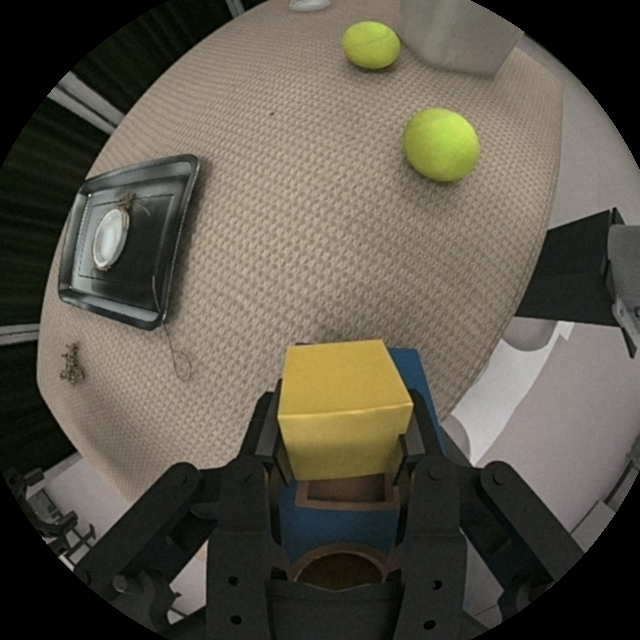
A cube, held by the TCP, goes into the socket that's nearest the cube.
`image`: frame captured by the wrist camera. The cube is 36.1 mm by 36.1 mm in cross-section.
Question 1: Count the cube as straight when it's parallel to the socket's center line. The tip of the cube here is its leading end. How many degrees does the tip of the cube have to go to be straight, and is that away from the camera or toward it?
7°, away from the camera

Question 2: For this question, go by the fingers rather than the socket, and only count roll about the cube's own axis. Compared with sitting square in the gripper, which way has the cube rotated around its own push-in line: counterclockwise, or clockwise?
It has rotated counterclockwise, by 6 degrees.

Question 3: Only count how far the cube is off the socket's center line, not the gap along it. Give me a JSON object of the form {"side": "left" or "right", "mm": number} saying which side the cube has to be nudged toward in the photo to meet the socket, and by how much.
{"side": "right", "mm": 6.3}

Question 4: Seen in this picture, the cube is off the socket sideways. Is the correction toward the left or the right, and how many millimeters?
Toward the right, 6.3 mm

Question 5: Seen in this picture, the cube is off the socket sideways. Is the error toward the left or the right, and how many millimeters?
Toward the left, 6.3 mm

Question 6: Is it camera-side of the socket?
No.

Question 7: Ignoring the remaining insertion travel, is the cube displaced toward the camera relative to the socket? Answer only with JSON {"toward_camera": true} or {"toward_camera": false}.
{"toward_camera": false}

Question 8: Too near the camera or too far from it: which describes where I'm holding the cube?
Too far from it.

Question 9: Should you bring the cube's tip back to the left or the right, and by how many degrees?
The left, 5°

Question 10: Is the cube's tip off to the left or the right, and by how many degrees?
The right, 5°

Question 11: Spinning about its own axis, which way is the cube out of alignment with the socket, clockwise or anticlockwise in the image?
It's out anticlockwise.

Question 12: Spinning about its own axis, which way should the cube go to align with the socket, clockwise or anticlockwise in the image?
It should go clockwise.

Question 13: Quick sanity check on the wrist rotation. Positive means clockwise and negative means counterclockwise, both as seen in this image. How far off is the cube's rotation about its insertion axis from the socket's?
-8°
